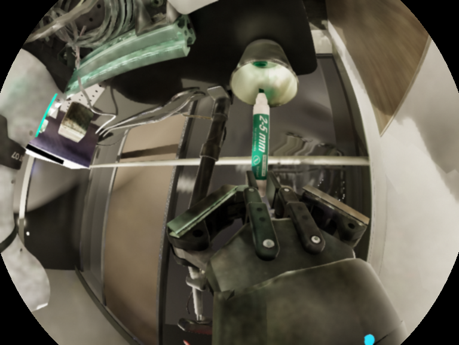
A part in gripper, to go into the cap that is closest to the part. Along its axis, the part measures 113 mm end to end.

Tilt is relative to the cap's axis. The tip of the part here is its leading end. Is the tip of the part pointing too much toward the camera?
No
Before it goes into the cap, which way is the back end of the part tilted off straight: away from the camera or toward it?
The back end is tilted 13° toward the camera.
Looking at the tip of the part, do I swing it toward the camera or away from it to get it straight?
Toward
